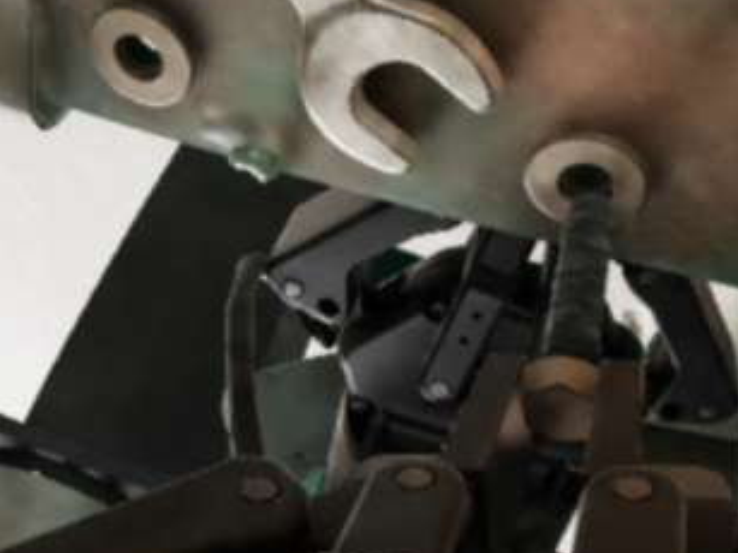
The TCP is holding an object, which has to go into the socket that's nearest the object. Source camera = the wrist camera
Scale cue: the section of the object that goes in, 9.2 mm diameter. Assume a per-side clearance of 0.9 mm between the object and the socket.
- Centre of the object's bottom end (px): (591, 207)
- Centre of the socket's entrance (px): (586, 184)
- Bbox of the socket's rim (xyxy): [556, 162, 616, 206]
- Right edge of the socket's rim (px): (616, 190)
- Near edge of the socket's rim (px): (590, 162)
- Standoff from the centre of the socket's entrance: 2.8 mm
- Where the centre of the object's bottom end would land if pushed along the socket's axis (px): (593, 196)
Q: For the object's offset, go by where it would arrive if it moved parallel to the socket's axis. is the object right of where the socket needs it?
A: yes
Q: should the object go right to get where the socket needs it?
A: no
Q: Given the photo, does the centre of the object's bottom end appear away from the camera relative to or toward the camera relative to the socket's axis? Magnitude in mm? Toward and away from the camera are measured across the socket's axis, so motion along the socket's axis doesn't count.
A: Away, 2.7 mm
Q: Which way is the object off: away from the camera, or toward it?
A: away
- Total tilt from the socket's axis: 1.4°
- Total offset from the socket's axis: 3.2 mm
